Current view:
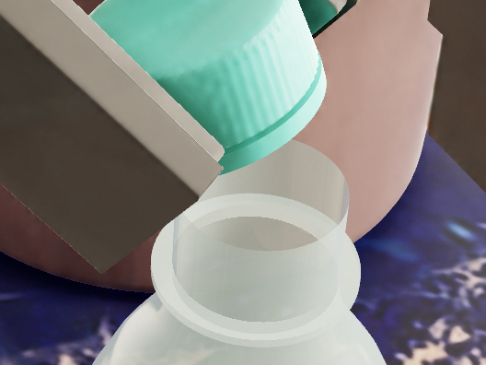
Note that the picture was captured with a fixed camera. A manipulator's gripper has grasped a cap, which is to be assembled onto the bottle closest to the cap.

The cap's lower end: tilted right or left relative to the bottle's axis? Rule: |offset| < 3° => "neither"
right
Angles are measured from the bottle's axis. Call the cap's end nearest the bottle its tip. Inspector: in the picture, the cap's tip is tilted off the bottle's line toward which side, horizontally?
Right
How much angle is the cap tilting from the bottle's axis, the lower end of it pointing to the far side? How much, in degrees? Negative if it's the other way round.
-6.1
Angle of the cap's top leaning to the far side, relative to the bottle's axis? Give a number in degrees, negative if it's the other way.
6.1
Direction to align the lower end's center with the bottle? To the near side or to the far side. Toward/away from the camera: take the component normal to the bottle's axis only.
near side
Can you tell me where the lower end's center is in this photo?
(214, 111)
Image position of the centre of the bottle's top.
(256, 261)
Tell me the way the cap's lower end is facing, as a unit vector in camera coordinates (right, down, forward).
[0.31, 0.77, 0.55]
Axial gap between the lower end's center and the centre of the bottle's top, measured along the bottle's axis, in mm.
28 mm
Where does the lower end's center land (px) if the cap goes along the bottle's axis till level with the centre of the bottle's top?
(205, 253)
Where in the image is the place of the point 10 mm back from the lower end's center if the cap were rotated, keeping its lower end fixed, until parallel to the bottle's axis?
(218, 56)
